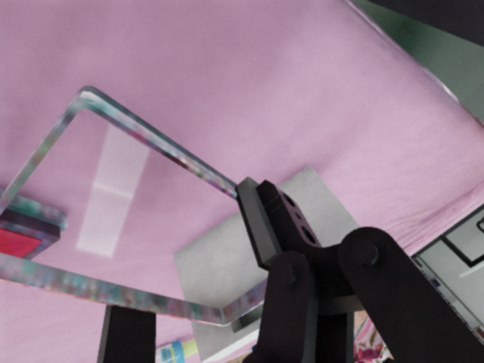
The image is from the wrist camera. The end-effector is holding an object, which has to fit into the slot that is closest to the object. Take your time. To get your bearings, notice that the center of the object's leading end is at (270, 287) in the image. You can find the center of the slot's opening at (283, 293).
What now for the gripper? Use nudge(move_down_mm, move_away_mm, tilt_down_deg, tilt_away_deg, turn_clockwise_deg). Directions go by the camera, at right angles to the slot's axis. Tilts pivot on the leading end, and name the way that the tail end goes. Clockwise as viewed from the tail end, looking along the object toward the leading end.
nudge(0.4, -3.2, -1, -17, -1)

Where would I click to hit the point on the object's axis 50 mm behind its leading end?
(210, 260)

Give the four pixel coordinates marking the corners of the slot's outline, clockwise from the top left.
(227, 316), (332, 253), (343, 269), (233, 333)

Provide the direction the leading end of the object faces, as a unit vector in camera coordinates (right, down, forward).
[0.63, 0.49, 0.61]

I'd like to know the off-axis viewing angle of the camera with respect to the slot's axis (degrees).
17°

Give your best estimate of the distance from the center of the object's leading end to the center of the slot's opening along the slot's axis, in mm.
16 mm

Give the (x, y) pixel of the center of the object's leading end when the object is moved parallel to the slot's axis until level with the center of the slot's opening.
(278, 290)
